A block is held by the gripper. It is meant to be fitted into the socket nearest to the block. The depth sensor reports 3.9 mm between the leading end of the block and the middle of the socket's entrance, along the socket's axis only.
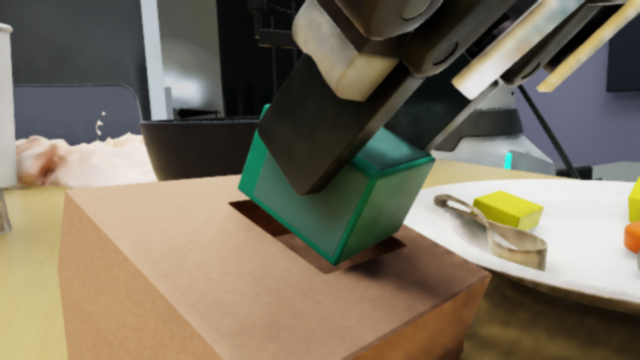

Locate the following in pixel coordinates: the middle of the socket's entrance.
[319, 224]

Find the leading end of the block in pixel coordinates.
[320, 211]

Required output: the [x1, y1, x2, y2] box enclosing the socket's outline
[226, 190, 408, 275]

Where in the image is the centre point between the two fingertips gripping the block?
[334, 156]

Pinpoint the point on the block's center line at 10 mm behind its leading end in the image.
[333, 181]

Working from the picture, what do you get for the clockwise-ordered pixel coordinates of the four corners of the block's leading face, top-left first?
[235, 189], [310, 170], [398, 232], [334, 268]

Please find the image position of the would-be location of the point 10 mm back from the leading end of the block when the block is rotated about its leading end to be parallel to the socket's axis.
[330, 178]

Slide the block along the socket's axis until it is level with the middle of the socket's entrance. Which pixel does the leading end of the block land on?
[317, 224]

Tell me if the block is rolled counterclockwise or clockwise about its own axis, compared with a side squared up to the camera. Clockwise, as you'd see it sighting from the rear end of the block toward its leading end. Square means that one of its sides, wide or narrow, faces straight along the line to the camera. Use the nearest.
Clockwise

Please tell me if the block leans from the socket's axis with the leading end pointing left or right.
Left

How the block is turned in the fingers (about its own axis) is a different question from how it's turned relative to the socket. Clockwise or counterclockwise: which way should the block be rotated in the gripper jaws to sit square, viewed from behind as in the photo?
Clockwise

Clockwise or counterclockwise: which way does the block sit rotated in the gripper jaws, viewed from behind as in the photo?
Counterclockwise

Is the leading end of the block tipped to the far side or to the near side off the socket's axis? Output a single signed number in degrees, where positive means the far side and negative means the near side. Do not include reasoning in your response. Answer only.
6.3

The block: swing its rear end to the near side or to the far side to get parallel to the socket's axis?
Far side

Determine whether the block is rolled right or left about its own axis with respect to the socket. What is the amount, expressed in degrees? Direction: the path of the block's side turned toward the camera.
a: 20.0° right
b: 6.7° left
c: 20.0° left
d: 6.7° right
d
